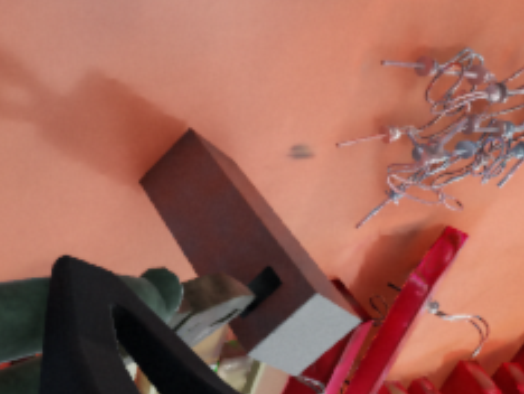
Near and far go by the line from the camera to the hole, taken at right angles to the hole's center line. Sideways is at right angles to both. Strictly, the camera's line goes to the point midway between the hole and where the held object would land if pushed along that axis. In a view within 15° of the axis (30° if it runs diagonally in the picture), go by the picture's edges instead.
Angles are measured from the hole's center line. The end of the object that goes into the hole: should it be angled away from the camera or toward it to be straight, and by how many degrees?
Toward the camera, 17.4°
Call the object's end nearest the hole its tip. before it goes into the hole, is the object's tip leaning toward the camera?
no
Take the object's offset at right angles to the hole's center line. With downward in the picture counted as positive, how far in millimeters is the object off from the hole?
+4 mm
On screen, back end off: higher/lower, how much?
Lower, 17.2°
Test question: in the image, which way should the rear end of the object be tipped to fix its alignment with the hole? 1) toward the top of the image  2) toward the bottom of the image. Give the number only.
1
